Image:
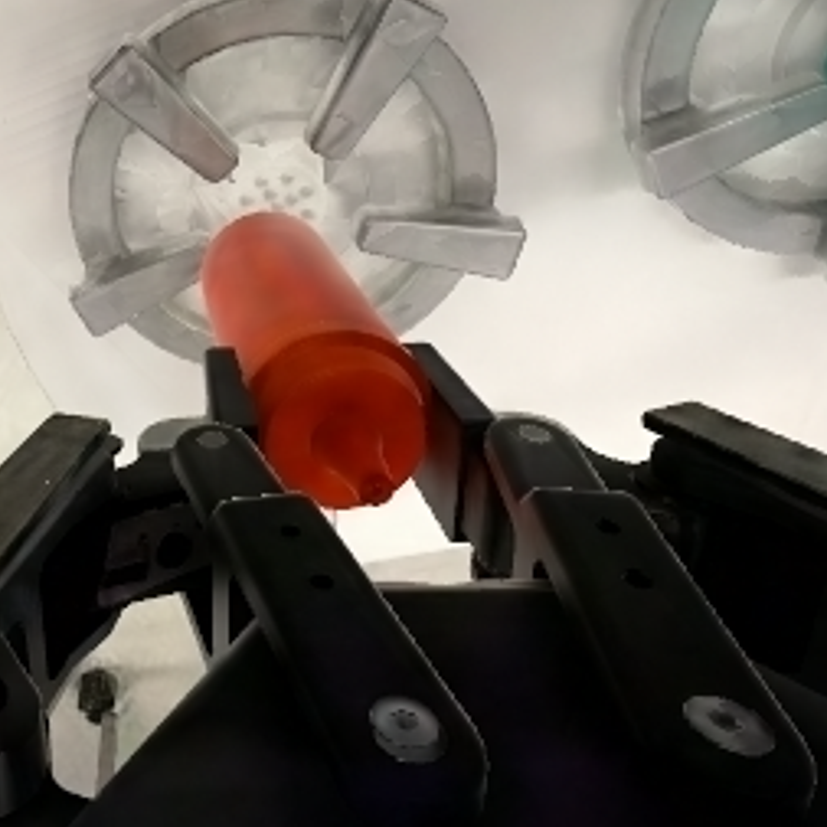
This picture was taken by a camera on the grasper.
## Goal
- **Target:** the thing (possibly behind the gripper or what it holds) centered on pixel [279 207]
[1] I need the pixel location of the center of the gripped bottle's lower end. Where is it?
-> [265, 273]
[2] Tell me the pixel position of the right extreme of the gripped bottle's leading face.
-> [329, 256]
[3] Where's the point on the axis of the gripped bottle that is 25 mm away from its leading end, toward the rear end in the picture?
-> [279, 302]
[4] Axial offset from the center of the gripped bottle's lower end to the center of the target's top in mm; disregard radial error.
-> 36.7 mm
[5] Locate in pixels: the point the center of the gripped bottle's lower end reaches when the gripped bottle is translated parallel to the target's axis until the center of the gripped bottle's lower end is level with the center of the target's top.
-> [253, 216]
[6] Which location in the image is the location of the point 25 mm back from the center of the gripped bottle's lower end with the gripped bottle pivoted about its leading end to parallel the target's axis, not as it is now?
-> [275, 322]
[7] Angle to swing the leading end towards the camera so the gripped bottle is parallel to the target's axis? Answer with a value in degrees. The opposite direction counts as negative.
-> +12
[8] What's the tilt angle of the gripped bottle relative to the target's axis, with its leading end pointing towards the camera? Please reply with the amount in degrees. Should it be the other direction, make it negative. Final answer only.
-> -12
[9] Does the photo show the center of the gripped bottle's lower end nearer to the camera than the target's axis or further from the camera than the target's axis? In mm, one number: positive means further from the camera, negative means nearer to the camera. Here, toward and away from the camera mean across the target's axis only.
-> +1.0
